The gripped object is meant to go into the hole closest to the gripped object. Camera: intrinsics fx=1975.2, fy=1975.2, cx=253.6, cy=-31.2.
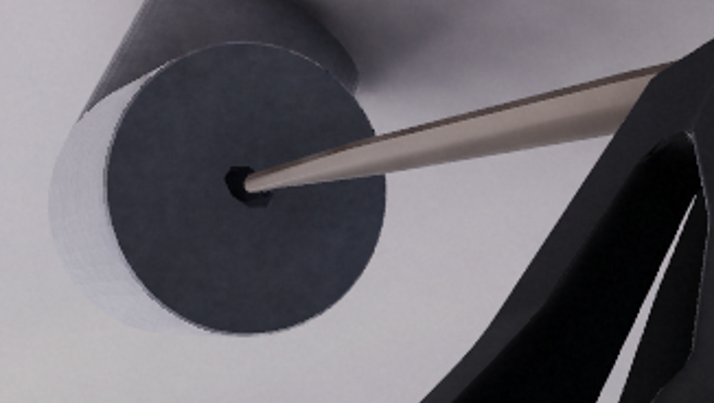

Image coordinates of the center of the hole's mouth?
[248, 186]
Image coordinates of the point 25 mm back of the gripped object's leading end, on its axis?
[331, 165]
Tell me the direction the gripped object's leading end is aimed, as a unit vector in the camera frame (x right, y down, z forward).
[-0.41, 0.18, 0.89]
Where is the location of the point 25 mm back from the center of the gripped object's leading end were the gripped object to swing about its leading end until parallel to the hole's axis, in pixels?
[303, 169]
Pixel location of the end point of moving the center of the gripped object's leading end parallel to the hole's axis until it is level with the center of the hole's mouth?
[226, 189]
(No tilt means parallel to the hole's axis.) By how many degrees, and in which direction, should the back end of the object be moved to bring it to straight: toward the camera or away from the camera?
9°, toward the camera
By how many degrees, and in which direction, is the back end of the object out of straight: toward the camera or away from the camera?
9°, away from the camera
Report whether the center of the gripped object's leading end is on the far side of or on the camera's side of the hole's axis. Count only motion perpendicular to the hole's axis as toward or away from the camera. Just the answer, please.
camera's side
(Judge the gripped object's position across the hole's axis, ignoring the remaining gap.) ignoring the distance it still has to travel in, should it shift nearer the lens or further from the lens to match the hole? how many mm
further from the lens, 3.5 mm
